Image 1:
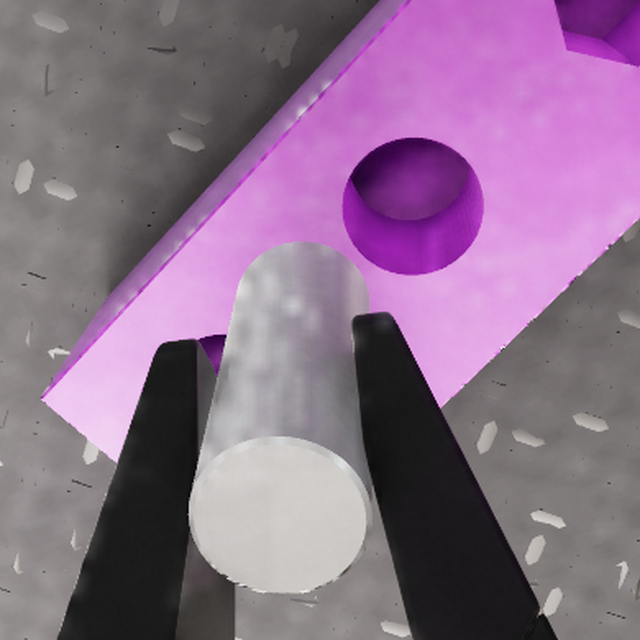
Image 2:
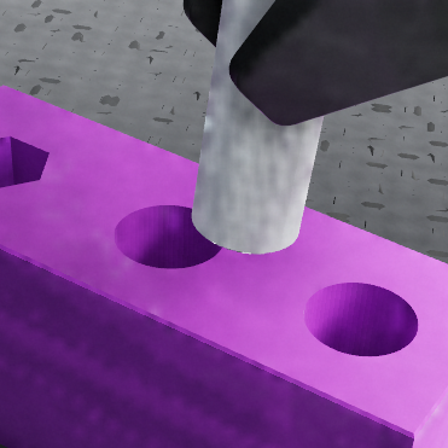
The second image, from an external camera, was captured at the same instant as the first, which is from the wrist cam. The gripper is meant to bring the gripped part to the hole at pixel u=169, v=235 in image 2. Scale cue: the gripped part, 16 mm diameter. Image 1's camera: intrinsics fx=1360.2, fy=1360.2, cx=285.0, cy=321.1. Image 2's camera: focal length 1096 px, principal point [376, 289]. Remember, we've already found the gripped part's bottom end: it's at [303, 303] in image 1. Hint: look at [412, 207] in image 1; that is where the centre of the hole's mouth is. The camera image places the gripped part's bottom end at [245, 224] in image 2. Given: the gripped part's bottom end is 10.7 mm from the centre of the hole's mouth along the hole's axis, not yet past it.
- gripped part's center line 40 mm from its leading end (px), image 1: [285, 468]
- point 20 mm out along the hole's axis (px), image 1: [416, 248]
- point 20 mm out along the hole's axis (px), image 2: [171, 127]
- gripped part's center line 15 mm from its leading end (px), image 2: [261, 136]
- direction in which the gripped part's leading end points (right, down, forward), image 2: [-0.22, 0.80, 0.56]
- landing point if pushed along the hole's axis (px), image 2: [241, 281]
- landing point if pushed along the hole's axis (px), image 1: [308, 278]
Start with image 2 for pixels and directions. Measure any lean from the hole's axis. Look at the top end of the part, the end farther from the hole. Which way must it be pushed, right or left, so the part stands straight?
Left
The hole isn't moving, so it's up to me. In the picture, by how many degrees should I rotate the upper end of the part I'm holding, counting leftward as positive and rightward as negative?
5°
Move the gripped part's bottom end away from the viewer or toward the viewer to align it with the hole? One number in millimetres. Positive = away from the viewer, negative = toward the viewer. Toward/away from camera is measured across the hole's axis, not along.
11
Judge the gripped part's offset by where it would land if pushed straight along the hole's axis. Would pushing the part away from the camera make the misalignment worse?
No
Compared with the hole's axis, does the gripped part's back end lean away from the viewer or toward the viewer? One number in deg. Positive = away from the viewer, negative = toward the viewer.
2
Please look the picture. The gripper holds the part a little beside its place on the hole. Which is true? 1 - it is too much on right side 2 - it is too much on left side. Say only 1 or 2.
1
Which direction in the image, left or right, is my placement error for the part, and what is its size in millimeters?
Right, 11 mm
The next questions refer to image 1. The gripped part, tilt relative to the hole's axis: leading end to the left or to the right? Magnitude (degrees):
left, 1°
